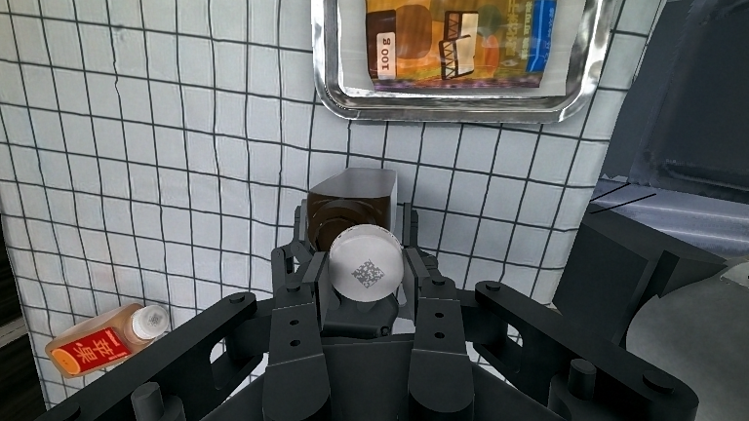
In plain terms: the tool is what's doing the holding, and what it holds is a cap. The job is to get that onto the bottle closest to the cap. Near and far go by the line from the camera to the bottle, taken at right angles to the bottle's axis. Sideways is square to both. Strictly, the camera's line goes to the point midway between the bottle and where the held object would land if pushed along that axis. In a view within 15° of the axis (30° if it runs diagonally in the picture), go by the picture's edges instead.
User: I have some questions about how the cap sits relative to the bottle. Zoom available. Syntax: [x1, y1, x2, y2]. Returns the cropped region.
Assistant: [280, 190, 470, 380]
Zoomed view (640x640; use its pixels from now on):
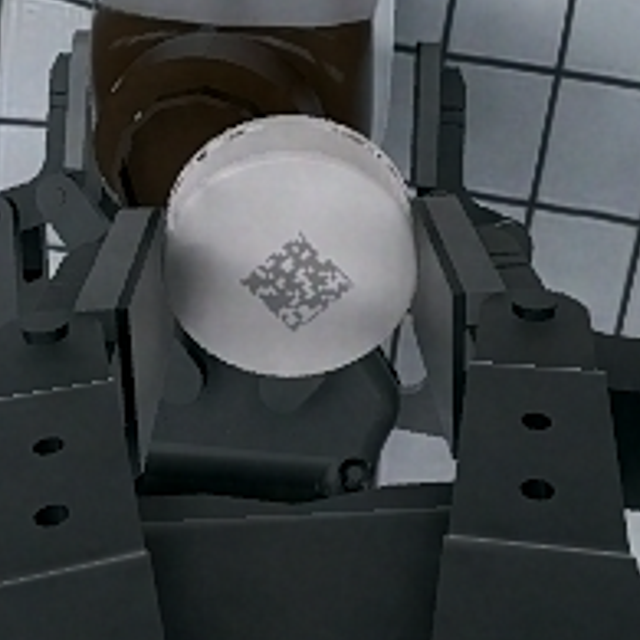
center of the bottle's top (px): (200, 181)
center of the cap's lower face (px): (290, 228)
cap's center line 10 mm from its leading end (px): (290, 261)
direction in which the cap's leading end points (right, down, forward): [-0.04, -0.35, 0.94]
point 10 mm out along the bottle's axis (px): (187, 203)
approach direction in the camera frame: [0.10, -0.28, 0.95]
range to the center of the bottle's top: 18.6 cm
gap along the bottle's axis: 24 mm
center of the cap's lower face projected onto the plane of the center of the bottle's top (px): (307, 171)
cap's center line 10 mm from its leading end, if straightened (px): (281, 257)

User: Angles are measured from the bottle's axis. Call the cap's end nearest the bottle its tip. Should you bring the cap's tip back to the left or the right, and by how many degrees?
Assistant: The right, 9°

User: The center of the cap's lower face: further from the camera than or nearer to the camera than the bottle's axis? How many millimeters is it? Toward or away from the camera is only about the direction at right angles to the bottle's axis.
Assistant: 10 mm nearer

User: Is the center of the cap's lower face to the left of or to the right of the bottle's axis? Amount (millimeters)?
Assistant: 17 mm right

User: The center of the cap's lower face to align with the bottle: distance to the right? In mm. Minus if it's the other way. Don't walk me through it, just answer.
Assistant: -17
